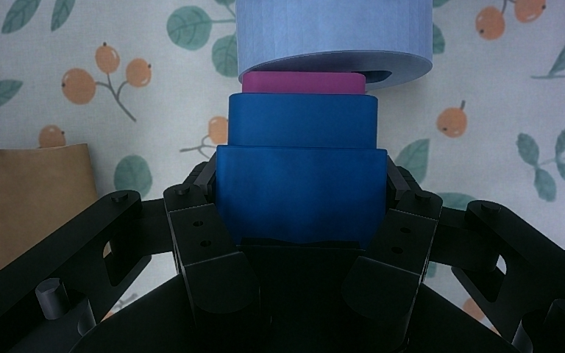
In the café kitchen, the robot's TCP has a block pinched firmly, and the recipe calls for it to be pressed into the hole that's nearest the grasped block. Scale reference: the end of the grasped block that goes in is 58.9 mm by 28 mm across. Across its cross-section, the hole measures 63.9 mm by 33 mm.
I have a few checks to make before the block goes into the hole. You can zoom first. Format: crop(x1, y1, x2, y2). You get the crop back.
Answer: crop(50, 0, 400, 350)
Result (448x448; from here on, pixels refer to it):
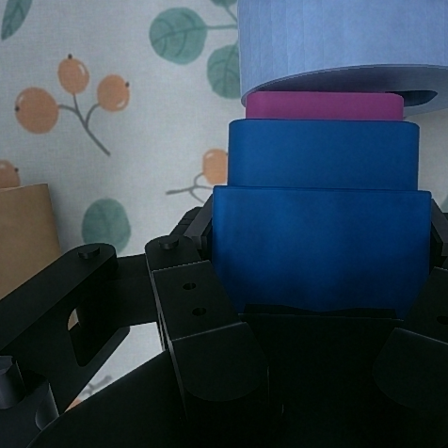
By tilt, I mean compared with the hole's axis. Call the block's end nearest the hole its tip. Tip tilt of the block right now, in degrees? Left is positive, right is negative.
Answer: -3.4°
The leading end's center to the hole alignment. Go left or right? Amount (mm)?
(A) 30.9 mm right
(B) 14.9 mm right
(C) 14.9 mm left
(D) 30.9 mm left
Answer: B
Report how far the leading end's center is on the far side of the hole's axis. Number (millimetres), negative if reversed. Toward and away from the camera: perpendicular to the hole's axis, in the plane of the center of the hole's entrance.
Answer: -27.1
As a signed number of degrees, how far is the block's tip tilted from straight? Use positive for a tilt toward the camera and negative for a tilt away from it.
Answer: -4.5°
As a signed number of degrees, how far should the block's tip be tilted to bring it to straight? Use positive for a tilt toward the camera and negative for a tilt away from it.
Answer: +4.5°
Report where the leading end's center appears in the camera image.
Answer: (323, 101)
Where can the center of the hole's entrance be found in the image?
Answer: (360, 101)
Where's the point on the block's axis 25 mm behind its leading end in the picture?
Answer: (321, 166)
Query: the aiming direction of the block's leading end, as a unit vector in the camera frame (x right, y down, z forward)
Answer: [0.03, -1.00, 0.00]
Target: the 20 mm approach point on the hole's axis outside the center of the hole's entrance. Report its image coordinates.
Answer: (361, 146)
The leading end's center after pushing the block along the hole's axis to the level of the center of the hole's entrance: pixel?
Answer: (323, 88)
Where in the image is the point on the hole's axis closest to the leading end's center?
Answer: (360, 113)
